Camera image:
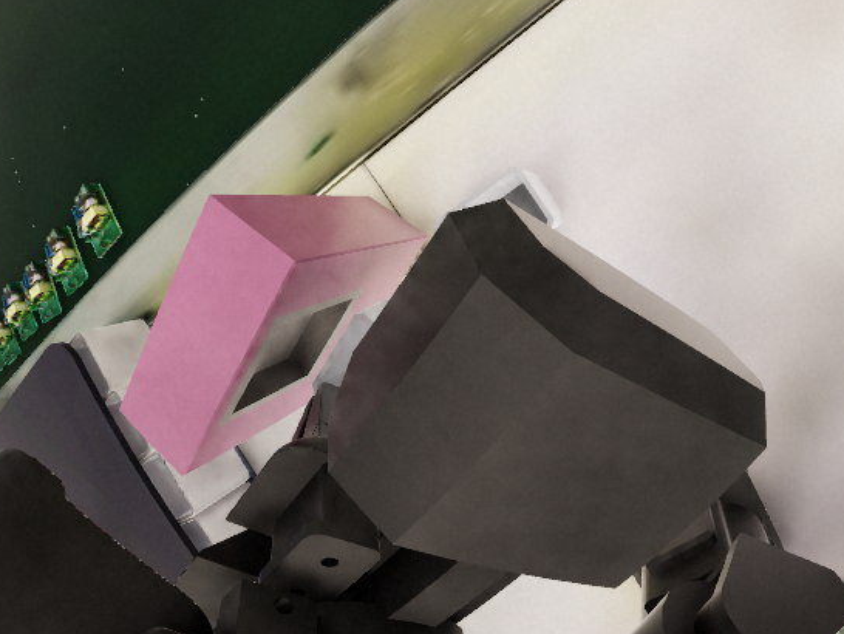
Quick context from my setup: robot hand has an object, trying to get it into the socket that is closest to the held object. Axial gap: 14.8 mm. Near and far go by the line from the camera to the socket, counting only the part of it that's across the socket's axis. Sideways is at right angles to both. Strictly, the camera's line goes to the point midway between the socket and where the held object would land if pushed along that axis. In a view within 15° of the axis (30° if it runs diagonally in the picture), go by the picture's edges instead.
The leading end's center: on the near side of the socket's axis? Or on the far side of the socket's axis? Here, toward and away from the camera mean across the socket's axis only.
far side
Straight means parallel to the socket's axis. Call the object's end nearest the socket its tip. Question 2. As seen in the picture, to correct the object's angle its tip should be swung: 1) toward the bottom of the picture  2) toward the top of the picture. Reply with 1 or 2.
1
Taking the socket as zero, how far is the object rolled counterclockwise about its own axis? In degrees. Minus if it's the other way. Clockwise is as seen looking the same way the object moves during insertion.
10
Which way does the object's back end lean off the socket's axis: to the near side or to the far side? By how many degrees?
near side, 2°
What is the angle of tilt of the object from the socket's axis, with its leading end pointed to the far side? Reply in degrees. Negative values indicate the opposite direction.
2
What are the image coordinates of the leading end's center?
x=373, y=328
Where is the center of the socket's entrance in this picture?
x=296, y=353
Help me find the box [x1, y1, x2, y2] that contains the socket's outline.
[231, 298, 353, 414]
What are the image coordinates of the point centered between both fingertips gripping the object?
x=331, y=398
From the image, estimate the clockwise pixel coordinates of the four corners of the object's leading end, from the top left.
x=356, y=310, x=430, y=274, x=386, y=341, x=310, y=386
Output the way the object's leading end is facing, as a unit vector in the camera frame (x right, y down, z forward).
[-0.71, -0.58, 0.41]
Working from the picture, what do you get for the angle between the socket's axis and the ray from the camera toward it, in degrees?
73°
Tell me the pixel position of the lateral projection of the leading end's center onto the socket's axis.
x=329, y=380
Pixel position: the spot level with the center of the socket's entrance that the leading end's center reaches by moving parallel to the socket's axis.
x=340, y=303
